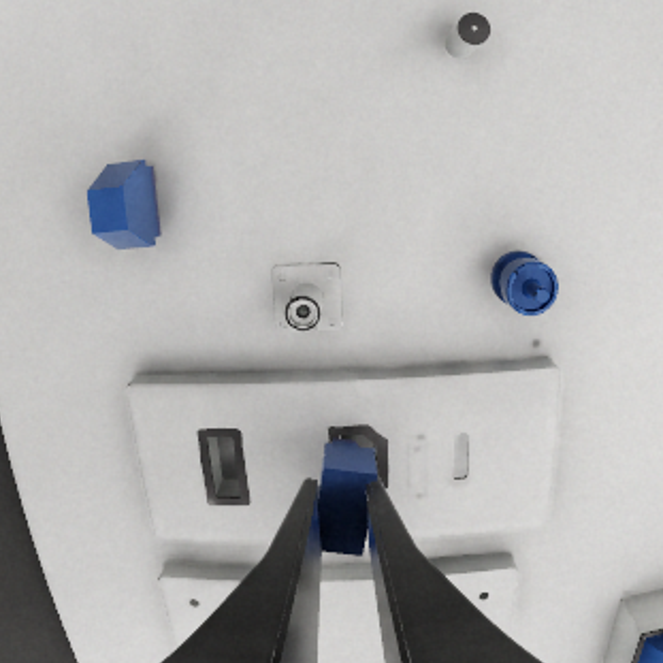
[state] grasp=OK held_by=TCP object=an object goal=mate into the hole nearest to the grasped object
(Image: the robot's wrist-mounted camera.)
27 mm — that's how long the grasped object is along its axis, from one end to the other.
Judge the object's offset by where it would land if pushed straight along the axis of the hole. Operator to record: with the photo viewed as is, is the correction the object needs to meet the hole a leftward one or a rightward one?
Rightward
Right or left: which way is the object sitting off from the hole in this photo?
left
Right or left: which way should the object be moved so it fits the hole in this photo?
right
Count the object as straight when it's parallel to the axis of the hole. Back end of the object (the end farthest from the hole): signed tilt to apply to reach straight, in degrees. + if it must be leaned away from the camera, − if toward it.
7°
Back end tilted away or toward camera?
toward
